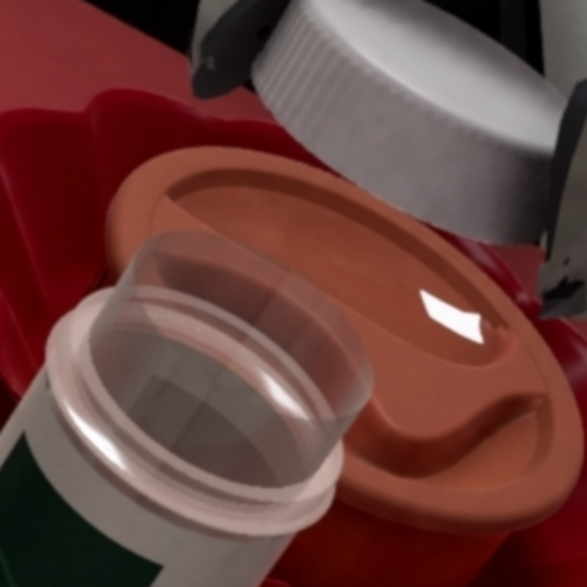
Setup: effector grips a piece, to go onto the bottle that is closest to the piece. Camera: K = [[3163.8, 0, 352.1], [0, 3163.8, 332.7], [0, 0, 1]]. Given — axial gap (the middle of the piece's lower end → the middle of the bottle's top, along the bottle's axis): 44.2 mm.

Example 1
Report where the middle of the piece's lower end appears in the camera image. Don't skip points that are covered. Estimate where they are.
[397, 151]
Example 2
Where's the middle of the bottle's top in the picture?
[209, 390]
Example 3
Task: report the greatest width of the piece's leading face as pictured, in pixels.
336 px
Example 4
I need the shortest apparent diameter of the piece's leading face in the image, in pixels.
99 px
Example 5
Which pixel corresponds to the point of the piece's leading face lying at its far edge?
[424, 112]
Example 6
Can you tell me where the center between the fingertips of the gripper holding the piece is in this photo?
[335, 212]
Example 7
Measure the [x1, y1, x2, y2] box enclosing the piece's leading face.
[249, 57, 543, 248]
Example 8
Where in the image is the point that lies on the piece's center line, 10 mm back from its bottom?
[437, 83]
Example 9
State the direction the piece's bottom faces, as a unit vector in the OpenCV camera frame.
[-0.48, 0.80, 0.35]
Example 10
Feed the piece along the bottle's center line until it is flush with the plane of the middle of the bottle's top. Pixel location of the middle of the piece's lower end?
[225, 405]
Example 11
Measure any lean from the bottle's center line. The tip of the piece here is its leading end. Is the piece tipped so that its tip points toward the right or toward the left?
Its tip points toward the right.
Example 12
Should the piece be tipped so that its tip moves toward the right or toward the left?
Its tip should move toward the left.
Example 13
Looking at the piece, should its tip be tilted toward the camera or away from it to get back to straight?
away
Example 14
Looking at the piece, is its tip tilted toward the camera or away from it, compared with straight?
toward
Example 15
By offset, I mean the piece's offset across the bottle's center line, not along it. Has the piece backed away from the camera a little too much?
No
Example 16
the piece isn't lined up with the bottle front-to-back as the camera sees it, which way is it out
forward, toward the camera
